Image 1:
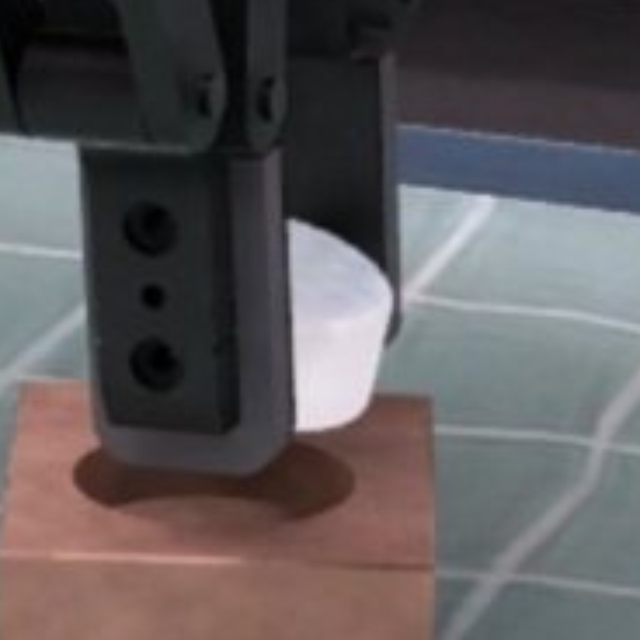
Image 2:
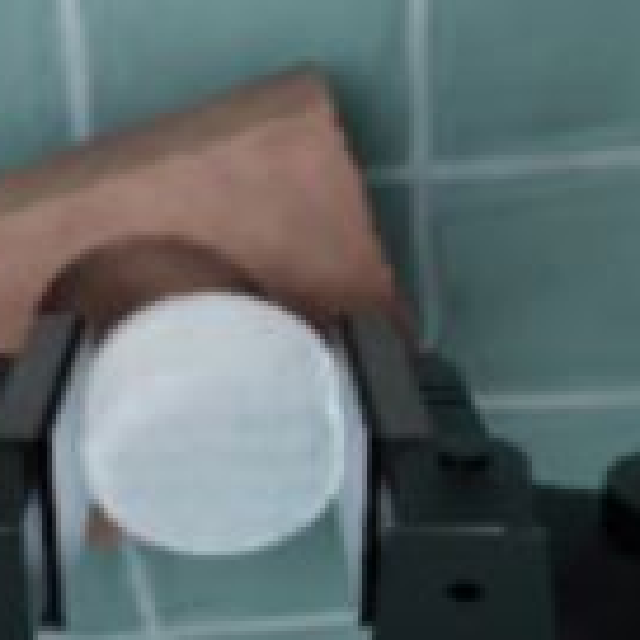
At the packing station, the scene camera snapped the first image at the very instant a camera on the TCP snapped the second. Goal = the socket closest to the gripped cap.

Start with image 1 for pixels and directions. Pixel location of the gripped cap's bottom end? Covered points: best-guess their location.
(239, 369)
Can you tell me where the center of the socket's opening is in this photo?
(214, 477)
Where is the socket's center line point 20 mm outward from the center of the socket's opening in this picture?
(219, 311)
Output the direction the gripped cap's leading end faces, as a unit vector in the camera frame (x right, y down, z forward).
[-0.24, 0.87, 0.44]
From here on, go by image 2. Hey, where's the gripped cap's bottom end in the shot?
(212, 392)
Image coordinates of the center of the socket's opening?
(154, 352)
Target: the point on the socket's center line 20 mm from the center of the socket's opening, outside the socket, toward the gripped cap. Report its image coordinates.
(151, 428)
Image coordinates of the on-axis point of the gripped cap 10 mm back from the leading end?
(212, 448)
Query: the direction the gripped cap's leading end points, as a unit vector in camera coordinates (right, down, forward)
[-0.02, -0.48, 0.88]
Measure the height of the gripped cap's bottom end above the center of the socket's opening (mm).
11 mm
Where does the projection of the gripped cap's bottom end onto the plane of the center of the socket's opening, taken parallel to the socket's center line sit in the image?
(210, 352)
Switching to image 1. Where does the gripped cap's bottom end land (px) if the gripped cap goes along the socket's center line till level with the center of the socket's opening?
(237, 458)
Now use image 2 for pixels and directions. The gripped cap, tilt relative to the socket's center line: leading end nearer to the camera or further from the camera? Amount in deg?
nearer, 13 deg
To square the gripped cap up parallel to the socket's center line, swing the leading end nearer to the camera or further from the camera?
further
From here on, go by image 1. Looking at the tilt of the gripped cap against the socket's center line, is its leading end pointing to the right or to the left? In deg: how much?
left, 12 deg
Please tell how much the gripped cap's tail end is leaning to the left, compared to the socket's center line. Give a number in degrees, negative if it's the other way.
-12
